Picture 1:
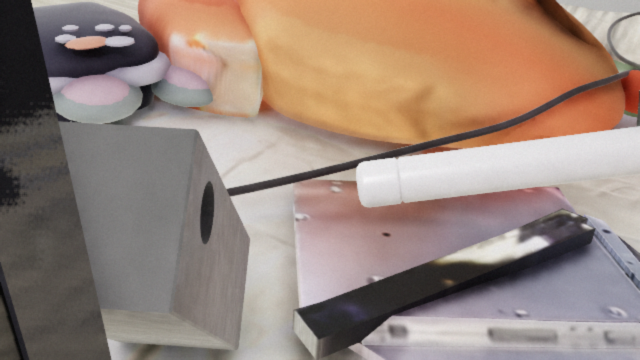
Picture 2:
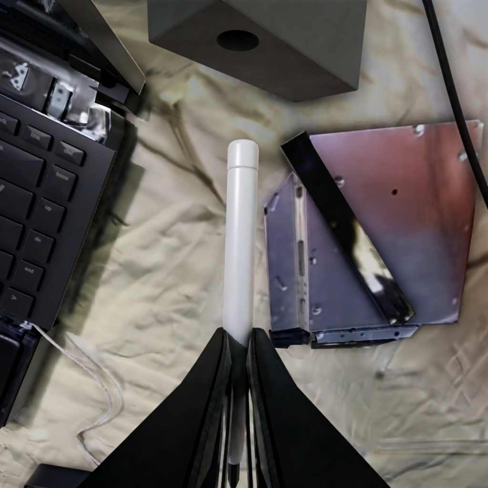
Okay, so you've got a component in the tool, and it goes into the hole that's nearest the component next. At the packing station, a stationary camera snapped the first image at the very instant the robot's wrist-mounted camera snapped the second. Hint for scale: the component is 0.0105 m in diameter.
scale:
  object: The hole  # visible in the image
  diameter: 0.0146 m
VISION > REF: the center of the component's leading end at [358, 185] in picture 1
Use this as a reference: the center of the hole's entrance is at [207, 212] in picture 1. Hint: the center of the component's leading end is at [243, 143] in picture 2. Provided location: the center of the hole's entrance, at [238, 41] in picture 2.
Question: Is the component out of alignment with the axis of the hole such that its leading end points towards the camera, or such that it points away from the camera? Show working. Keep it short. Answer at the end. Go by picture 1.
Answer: If it were straight, the component would be seen about 92° from end-on
It's seen about 86° from end-on
Its back end leans 92 - 86 = 6° towards the camera, so its leading end points away from the camera
So: Away
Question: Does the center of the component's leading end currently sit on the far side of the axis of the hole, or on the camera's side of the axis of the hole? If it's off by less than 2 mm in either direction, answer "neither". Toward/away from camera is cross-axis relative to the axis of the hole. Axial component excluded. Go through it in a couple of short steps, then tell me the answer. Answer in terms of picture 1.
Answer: Picture 1: leading end at [358, 185], hole at [207, 212]
Picture 2: leading end at [243, 143], hole at [238, 41]
Let g be the gap along the axis, d the offset away from picture 1's camera, and s the offset downward in picture 1
s ≈ -8.3 mm
In picture 1 it looks 33.4 mm out along the axis: 0.98 g + 0.21 d + 0.01 s = 33.4
In picture 2 it looks 2.7 mm across the axis (right is positive): 0.88 d - 0.47 s = 2.7
Solving: g = 34.5 mm, d = -1.4 mm
So: neither
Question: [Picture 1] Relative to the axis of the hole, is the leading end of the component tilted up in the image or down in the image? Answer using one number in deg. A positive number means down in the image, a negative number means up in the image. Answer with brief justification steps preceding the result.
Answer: Leading end at [358, 185]
50 mm back along its center line: [585, 157]
If it were straight, that would be at [579, 198]
The difference has a component of 40.3 px up in the image
At about 4.5 px/mm, that's 40.3 / 4.5 = 9.0 mm
Its back end leans asin(9.0 / 50) = 10° that way, so its leading end points down in the image
So: 10
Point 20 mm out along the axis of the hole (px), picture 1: [293, 218]
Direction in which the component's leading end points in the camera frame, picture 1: [-0.98, 0.12, 0.13]
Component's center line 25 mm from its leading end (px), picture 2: [241, 215]
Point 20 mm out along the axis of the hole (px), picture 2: [236, 104]
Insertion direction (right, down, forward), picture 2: [0.03, -0.98, -0.21]
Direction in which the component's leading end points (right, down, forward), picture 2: [0.03, -1.00, 0.00]
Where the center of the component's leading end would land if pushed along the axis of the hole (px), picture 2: [246, 29]
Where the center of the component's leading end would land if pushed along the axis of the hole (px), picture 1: [208, 176]
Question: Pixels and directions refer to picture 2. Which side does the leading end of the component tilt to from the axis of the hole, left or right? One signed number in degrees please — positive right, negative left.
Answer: 0
